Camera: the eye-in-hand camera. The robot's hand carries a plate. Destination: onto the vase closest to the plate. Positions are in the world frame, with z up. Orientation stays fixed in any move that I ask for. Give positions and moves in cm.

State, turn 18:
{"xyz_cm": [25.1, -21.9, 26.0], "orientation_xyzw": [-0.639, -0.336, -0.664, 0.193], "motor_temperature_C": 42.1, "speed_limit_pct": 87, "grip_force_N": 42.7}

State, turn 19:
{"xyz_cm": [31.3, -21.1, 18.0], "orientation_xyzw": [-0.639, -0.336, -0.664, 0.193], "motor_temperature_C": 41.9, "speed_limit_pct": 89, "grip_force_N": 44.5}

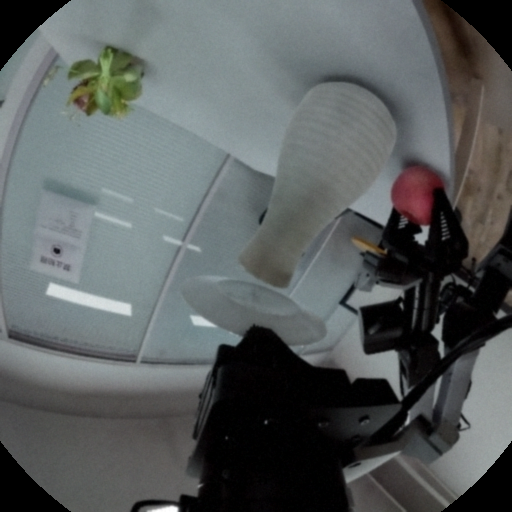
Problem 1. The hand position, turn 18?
[25.1, -21.9, 26.0]
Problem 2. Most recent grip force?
44.5 N
